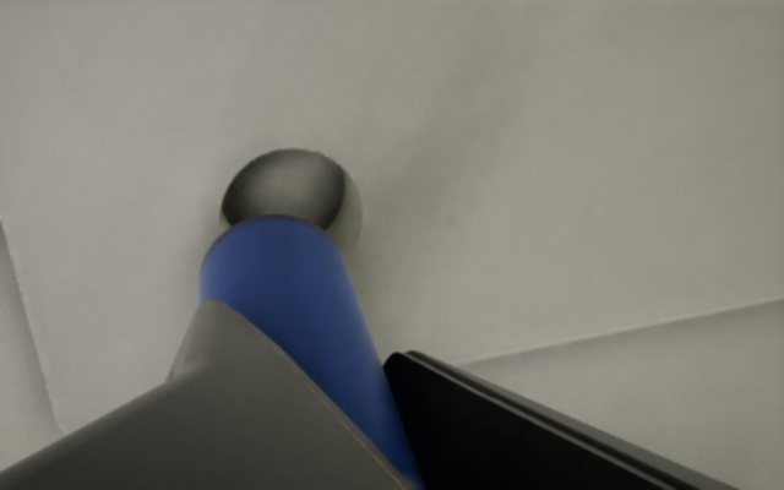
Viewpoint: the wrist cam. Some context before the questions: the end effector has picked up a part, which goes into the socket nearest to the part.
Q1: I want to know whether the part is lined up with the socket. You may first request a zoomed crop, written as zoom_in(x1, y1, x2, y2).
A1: zoom_in(100, 40, 420, 360)
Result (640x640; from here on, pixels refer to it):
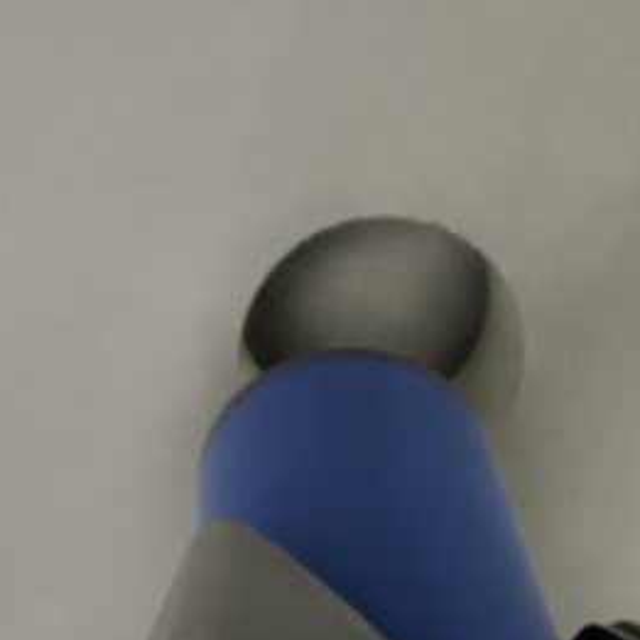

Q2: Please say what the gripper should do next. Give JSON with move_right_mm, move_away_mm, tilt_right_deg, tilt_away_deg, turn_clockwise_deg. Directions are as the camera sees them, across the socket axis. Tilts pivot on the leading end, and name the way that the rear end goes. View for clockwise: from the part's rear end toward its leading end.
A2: {"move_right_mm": 4.0, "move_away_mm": -2.9, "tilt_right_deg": 2, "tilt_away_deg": -4, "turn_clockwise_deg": 0}
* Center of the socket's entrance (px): [384, 356]
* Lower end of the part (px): [346, 481]
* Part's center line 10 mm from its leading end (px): [361, 568]
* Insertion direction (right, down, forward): [-0.20, -0.32, 0.93]
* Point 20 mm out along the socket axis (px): [426, 475]
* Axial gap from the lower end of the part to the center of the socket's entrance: 10.3 mm
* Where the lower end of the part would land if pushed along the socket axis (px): [332, 419]
